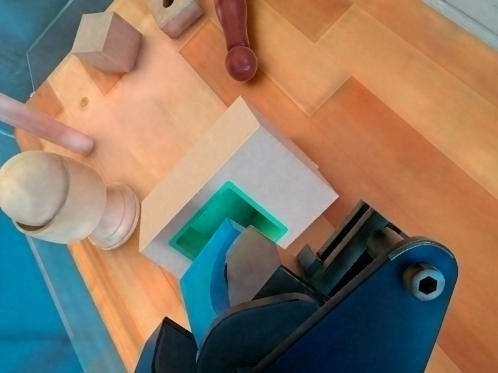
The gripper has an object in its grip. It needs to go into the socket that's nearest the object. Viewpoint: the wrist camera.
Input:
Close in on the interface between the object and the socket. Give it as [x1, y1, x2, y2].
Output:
[110, 173, 310, 373]
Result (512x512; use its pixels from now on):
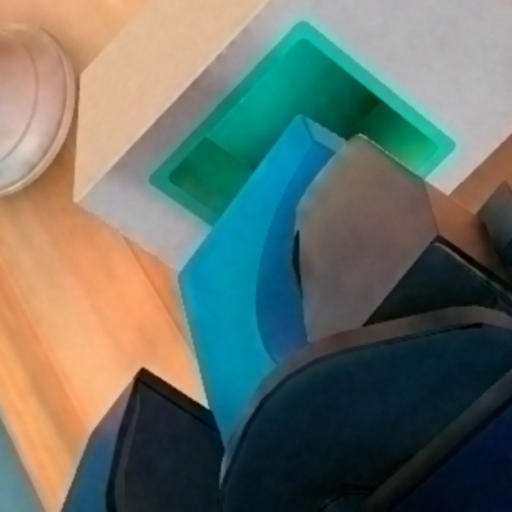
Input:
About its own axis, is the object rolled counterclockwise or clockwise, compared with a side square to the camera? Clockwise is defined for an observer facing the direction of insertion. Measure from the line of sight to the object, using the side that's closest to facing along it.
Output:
Counterclockwise
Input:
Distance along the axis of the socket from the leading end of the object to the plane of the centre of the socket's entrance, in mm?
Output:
17 mm
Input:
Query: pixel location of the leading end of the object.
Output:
(316, 238)
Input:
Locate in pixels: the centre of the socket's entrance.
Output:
(305, 162)
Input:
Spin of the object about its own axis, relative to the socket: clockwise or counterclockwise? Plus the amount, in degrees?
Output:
Counterclockwise, 6.0°
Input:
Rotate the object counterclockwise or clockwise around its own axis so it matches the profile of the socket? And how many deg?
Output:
Clockwise, 6.0°
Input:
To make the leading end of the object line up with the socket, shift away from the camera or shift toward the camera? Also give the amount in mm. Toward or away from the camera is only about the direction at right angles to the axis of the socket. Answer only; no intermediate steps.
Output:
Toward, 3 mm
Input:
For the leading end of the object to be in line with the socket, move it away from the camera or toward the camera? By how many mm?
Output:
Toward, 3 mm
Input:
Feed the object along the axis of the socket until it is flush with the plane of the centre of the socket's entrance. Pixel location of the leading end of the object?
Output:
(300, 179)
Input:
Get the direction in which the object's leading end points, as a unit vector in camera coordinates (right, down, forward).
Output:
[-0.25, -0.35, 0.90]
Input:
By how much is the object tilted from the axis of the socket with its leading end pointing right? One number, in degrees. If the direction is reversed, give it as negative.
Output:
-5.2
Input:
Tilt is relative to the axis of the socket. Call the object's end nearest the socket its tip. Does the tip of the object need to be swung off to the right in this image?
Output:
Yes.
